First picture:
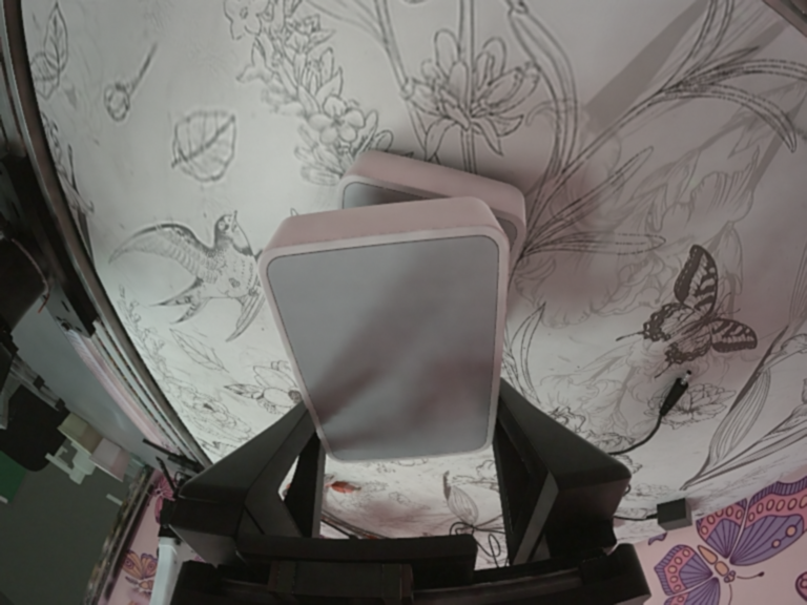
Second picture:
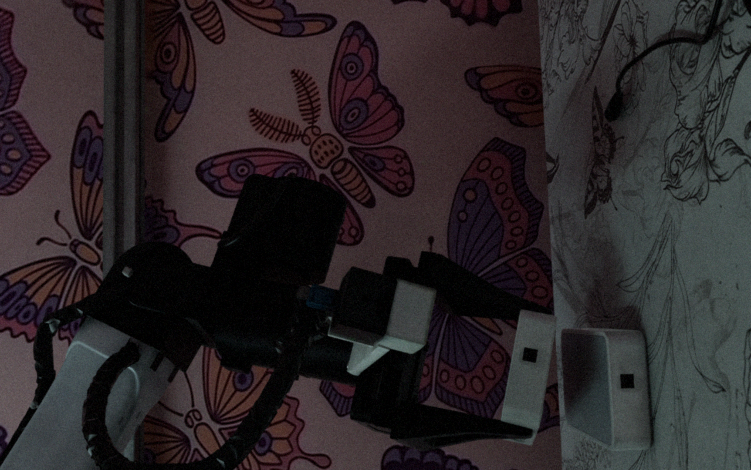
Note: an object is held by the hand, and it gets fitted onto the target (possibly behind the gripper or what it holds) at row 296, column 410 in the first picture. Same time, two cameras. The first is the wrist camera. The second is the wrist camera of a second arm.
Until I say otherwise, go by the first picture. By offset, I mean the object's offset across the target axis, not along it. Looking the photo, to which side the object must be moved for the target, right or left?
Right
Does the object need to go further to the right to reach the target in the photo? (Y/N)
Y
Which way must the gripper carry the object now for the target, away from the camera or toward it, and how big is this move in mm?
Away from the camera, 4.2 mm.
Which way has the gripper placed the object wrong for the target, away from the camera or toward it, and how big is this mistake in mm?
Toward the camera, 4.2 mm.
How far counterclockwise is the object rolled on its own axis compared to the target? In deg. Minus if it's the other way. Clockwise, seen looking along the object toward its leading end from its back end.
15.2
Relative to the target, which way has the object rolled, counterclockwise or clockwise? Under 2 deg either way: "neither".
counterclockwise
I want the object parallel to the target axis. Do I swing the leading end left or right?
right
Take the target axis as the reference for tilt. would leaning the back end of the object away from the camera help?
yes
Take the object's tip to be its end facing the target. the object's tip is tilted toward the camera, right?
no
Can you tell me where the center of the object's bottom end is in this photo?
[396, 333]
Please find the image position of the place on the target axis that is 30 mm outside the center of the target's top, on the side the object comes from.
[392, 354]
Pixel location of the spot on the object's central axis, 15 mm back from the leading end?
[397, 361]
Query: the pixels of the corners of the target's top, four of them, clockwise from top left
[336, 168], [534, 220], [459, 380], [330, 345]
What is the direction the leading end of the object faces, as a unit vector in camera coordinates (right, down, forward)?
[-0.03, -0.57, 0.82]
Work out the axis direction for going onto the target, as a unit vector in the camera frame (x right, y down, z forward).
[0.22, -0.70, 0.68]
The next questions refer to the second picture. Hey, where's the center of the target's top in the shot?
[583, 383]
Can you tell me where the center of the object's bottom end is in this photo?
[545, 385]
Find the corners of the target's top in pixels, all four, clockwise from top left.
[559, 327], [607, 331], [614, 454], [564, 426]
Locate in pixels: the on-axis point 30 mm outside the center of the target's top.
[536, 385]
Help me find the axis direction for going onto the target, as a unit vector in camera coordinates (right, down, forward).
[1.00, -0.02, 0.02]
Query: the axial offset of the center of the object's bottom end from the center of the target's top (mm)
23.5
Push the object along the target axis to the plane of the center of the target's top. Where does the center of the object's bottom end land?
[582, 384]
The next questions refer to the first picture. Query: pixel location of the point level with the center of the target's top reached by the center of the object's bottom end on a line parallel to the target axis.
[410, 288]
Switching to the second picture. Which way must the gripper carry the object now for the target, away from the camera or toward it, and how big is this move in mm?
Toward the camera, 4.2 mm.
